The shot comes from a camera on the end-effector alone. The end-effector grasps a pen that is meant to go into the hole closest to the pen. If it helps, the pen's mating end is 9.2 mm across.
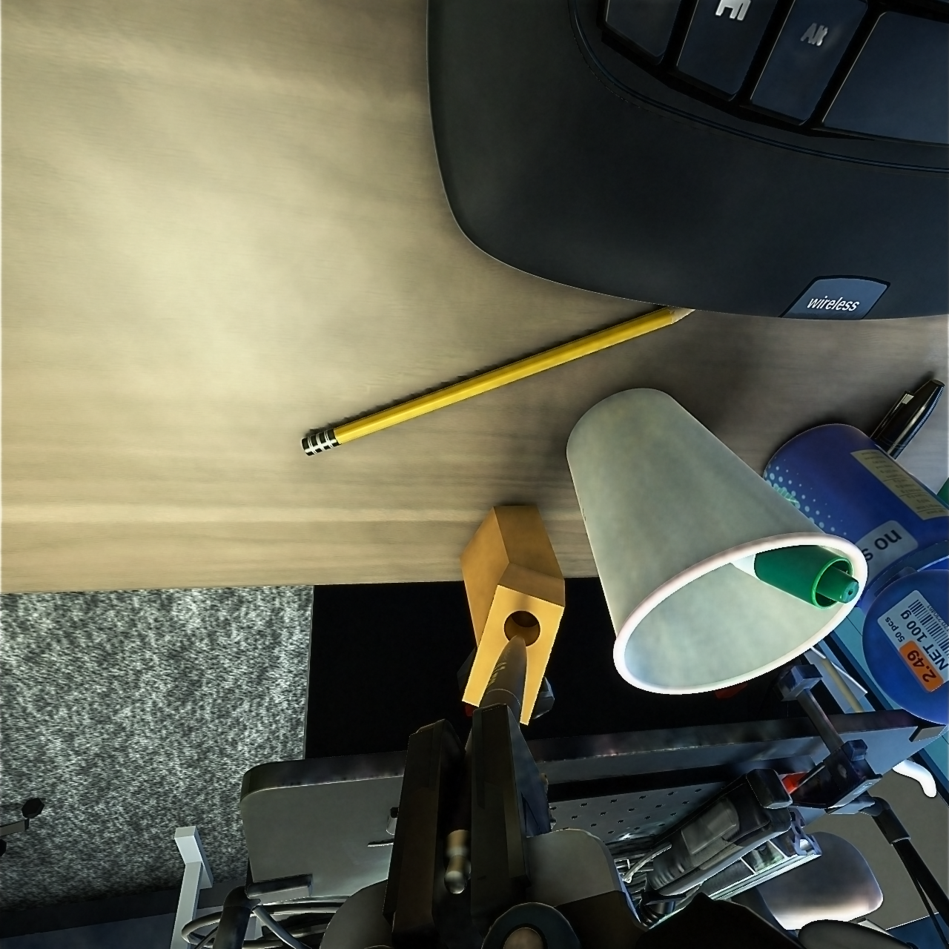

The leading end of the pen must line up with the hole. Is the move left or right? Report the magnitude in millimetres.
Right, 0.3 mm
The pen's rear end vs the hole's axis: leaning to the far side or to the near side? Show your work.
Leading end at (517, 642)
50 mm back along its center line: (506, 684)
If it were straight, that would be at (504, 696)
The difference has a component of 11.6 px to the near side
At about 3.42 px/mm, that's 11.6 / 3.42 = 3.4 mm
Its rear end leans asin(3.4 / 50) = 4° that way, so its leading end points to the far side
So: Near side
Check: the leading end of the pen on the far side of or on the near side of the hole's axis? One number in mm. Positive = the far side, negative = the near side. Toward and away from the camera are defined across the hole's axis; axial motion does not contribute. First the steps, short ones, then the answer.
Leading end at (517, 642), hole at (522, 628)
Gap along the axis ≈ 1.3 mm
Pushed straight in, it lands at (518, 641)
Its miss has a component of 12.9 px to the far side
Scale that way ≈ 2.61 px/mm
Offset = 12.9 / 2.61 = 4.9 mm
So: 4.9
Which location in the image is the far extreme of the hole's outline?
(517, 646)
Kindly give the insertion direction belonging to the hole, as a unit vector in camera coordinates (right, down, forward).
[0.15, -0.01, 0.99]
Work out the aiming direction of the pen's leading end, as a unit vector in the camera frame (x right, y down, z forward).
[0.14, 0.05, 0.99]
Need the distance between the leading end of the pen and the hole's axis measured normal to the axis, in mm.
5.0 mm
